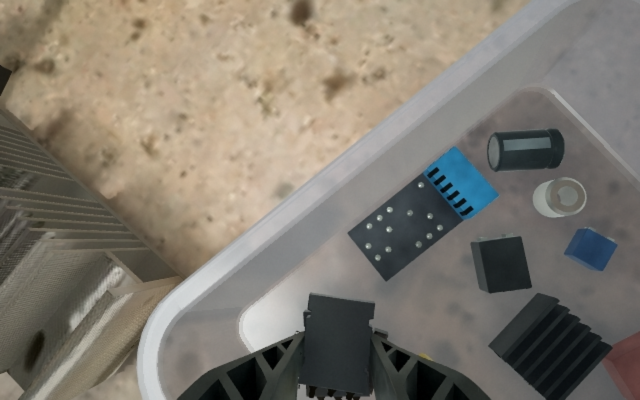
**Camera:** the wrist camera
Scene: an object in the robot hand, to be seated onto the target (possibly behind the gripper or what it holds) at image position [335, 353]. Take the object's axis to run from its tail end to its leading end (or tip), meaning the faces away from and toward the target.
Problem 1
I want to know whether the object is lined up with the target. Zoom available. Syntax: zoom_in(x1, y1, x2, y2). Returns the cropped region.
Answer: zoom_in(240, 210, 430, 400)
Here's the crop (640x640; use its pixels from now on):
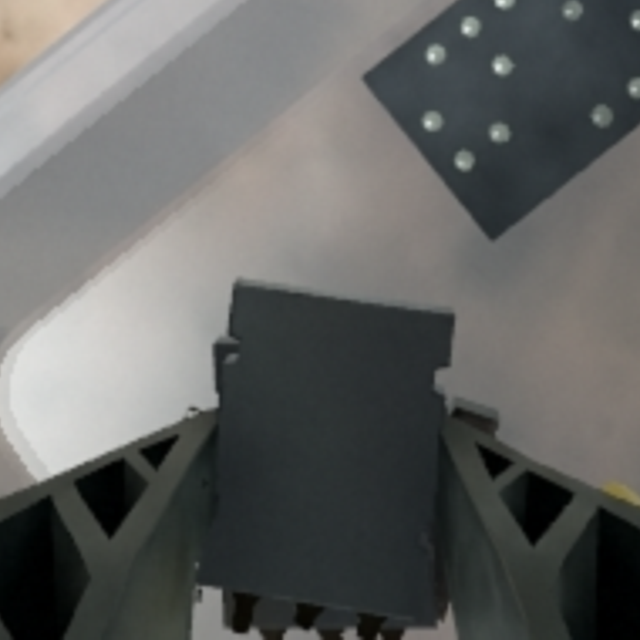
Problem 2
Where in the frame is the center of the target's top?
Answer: [322, 483]
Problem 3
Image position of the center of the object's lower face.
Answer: [327, 435]
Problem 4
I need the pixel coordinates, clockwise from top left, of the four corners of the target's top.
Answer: [211, 342], [422, 337], [438, 631], [222, 631]
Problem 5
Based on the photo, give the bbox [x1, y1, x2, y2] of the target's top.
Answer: [211, 337, 438, 631]
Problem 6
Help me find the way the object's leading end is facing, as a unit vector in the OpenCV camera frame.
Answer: [0.08, 0.12, 0.99]
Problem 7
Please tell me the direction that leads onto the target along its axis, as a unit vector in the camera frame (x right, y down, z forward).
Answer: [0.11, 0.11, 0.99]
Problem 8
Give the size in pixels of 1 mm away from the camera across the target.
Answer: 11.2
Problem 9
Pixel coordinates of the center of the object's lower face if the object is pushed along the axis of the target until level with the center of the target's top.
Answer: [329, 426]
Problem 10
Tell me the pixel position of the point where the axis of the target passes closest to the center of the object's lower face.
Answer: [320, 494]
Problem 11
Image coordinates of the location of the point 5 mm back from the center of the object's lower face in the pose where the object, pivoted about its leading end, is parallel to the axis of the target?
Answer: [323, 451]
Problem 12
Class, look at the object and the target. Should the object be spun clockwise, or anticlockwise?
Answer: anticlockwise
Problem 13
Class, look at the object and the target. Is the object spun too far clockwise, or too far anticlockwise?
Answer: clockwise
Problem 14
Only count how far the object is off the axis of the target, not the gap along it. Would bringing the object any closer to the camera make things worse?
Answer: Yes
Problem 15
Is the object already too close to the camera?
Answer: Yes
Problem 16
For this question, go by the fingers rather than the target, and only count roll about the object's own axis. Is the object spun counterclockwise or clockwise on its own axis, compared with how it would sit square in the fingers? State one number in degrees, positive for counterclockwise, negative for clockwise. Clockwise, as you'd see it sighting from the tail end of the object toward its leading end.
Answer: -7
